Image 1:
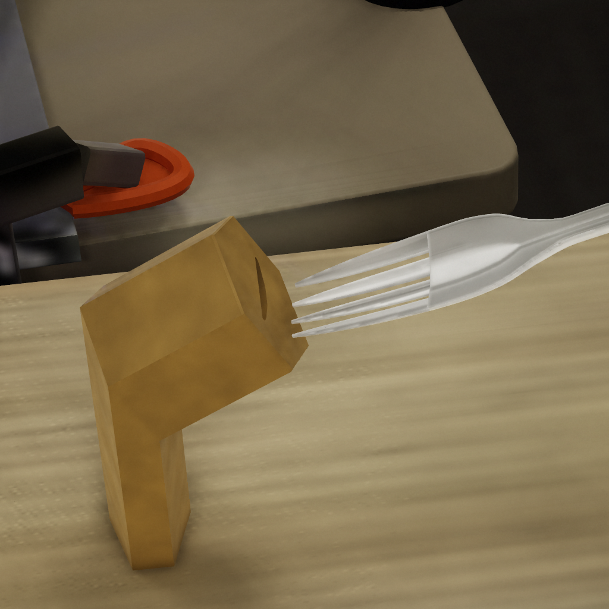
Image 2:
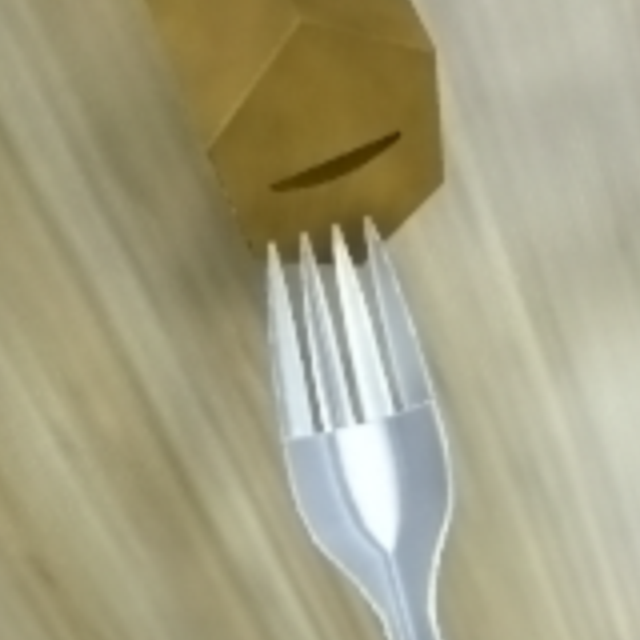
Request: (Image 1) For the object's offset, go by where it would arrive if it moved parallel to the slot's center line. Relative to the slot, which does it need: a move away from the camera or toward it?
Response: away
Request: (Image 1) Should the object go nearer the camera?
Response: No
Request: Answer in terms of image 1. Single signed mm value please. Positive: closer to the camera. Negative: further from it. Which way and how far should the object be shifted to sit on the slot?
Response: -2.1
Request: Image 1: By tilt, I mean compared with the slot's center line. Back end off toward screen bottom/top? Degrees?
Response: Toward screen bottom, 11°
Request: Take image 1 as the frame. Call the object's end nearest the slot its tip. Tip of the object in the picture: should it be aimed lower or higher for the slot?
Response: lower
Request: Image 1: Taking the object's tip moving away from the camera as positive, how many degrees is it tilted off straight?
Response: 4°
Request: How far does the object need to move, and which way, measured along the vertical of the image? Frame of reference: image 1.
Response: 7.7 mm toward the top
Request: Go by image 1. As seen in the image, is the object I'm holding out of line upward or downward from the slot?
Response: downward
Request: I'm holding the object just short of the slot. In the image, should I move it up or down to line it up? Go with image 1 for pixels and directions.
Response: up
